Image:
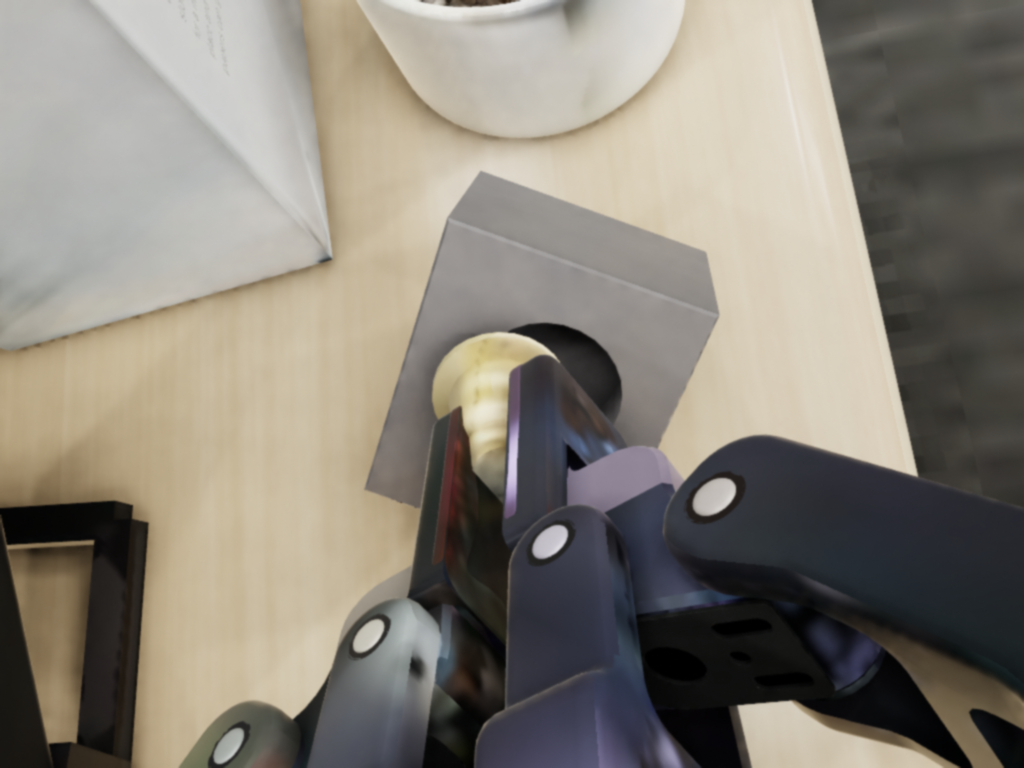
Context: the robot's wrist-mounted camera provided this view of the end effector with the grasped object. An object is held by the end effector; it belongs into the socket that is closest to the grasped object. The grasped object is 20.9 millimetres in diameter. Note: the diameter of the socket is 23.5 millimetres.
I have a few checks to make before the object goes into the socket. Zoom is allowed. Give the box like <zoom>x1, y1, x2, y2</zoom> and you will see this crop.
<zoom>310, 130, 710, 530</zoom>
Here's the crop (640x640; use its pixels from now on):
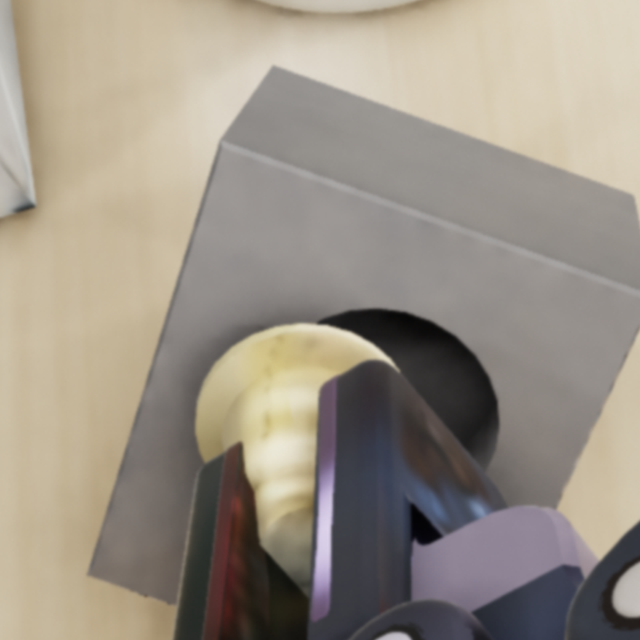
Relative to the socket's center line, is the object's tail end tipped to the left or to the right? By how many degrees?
9° right
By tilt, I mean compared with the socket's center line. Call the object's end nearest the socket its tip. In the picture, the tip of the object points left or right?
left
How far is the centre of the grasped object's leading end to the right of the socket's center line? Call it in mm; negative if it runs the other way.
-6.9
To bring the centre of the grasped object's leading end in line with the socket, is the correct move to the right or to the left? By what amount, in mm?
6.9 mm right
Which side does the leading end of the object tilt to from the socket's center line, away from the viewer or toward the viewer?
Toward
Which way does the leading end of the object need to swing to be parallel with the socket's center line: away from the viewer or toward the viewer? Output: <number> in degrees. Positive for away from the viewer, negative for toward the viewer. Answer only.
4
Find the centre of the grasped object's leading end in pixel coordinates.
(305, 420)
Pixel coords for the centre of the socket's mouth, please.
(378, 420)
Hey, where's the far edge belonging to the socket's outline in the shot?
(350, 522)
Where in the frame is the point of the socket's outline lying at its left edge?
(261, 390)
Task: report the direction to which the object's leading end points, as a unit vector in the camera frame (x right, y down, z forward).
[-0.01, -0.51, 0.86]
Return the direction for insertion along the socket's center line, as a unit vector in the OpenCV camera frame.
[0.12, -0.42, 0.90]
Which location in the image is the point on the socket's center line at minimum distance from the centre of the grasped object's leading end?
(375, 435)
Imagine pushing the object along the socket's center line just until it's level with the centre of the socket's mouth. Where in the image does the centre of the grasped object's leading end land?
(309, 405)
